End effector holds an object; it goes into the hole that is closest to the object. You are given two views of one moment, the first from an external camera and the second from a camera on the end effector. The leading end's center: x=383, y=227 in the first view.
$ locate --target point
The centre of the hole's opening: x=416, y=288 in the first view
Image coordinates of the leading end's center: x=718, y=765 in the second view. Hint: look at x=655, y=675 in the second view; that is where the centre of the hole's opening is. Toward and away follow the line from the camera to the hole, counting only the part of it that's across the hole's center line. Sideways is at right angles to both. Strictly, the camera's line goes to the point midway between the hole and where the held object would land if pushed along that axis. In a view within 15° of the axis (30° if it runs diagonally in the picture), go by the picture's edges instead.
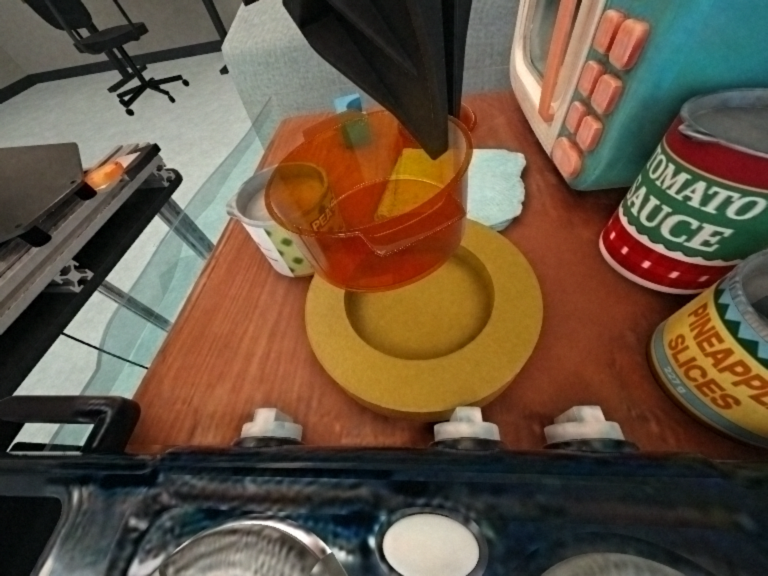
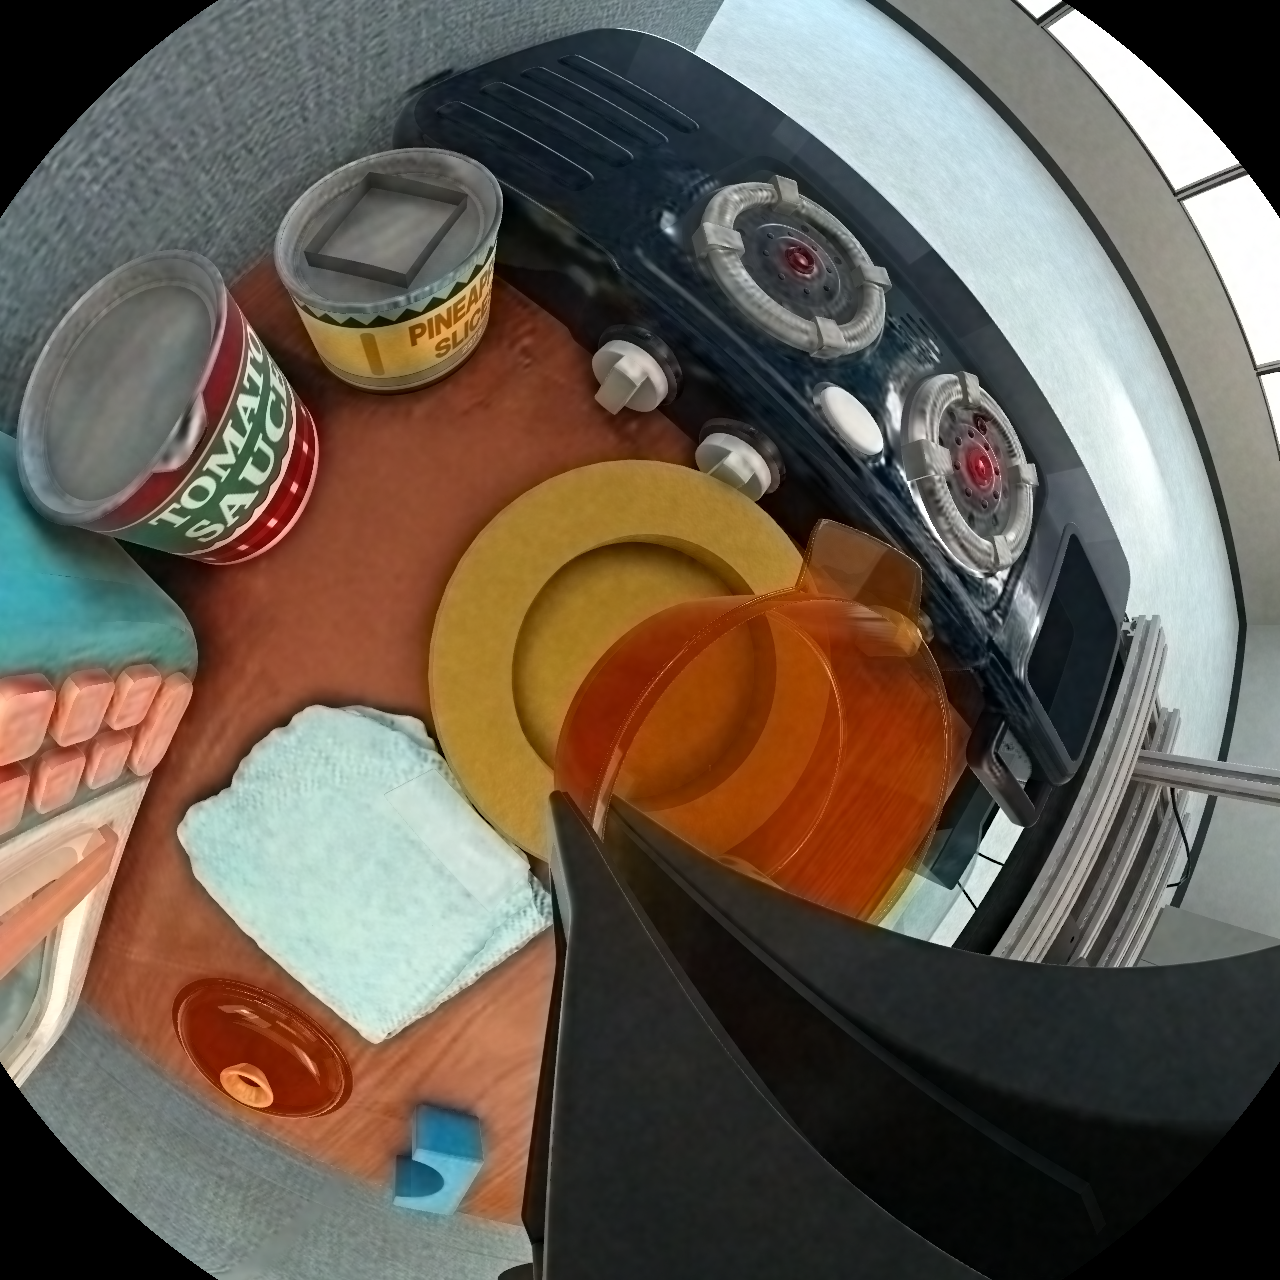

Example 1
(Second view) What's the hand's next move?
Swing the object's back end 2 degrees up in the image and 4 degrees toward the camera, pivoting on its leading end. Shift the object 17 mm up in the image and 11 mm toward the camera. Then push it straight in.
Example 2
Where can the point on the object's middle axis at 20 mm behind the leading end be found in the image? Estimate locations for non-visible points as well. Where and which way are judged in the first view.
x=373, y=195
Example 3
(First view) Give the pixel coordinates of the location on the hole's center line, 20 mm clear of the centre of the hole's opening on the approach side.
x=414, y=267
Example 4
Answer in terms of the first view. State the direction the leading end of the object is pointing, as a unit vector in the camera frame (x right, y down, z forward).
[0.23, 0.58, 0.78]
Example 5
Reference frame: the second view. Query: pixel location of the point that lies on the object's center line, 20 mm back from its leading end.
x=763, y=791
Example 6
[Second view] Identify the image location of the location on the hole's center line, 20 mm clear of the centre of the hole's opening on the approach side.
x=679, y=681
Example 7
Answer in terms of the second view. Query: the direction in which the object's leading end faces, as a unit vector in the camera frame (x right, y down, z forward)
[-0.35, -0.08, 0.93]
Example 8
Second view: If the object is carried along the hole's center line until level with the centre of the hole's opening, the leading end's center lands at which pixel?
x=664, y=736
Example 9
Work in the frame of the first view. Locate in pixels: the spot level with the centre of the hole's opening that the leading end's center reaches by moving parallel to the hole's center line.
x=392, y=272
